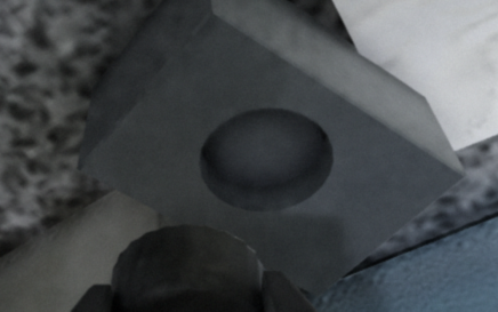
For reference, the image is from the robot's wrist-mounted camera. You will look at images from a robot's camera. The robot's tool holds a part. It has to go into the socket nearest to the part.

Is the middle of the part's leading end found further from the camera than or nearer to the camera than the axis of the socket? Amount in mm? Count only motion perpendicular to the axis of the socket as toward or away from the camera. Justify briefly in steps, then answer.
Leading end at (188, 277), socket at (266, 162)
Gap along the axis ≈ 29.7 mm
Pushed straight in, it lands at (187, 161)
Its miss has a component of 6.9 px nearer to the camera
Scale that way ≈ 3.77 px/mm
Offset = 6.9 / 3.77 = 1.8 mm
Final answer: nearer, 1.8 mm
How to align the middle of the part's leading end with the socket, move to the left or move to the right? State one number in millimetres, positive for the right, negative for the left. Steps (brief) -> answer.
Leading end at (188, 277), socket at (266, 162)
Gap along the axis ≈ 29.7 mm
Pushed straight in, it lands at (187, 161)
Its miss has a component of 78.7 px to the left
Scale that way ≈ 4.88 px/mm
Offset = 78.7 / 4.88 = 16.1 mm
Final answer: 16.1
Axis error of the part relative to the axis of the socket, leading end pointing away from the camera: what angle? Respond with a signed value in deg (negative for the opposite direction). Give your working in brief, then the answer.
If it were straight, the part would be seen about 49° from end-on
It's seen about 48° from end-on
Its rear end leans 49 - 48 = 1° nearer to the camera, so its leading end points further from the camera
Final answer: 1
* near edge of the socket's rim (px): (263, 107)
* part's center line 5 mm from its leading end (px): (188, 302)
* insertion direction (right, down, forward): [0.00, -0.50, 0.87]
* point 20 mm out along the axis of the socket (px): (277, 235)
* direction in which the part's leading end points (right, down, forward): [0.01, -0.48, 0.88]
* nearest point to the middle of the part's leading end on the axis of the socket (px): (285, 278)
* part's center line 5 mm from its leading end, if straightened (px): (188, 302)
